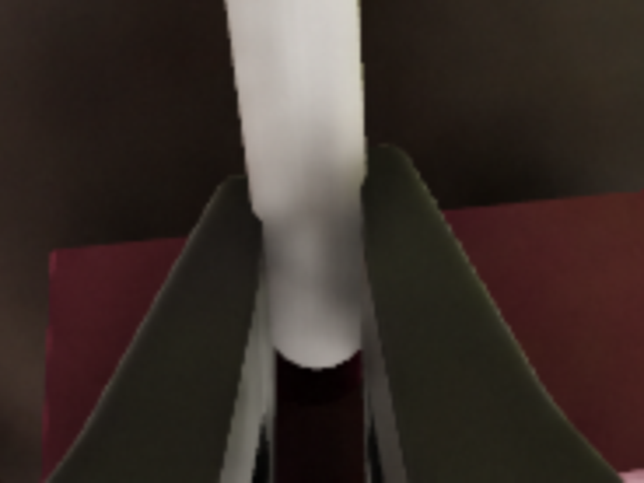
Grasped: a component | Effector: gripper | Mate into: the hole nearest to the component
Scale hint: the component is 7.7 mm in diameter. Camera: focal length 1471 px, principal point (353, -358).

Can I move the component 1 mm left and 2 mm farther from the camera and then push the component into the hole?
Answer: Not yet. Swing the component's tail end 3° right and 9° farther from the camera, pivoting on its leading end. Then make that move, and guide it straight in.
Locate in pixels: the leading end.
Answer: (319, 316)
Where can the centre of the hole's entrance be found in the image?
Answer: (310, 351)
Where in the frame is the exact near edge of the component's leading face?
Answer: (319, 368)
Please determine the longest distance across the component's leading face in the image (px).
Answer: 107 px
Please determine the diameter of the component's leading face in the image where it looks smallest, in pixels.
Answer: 100 px
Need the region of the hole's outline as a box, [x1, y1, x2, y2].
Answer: [250, 300, 370, 406]
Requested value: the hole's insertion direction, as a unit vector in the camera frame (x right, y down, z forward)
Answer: [-0.02, 0.89, 0.46]
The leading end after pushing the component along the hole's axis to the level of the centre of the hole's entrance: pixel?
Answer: (318, 371)
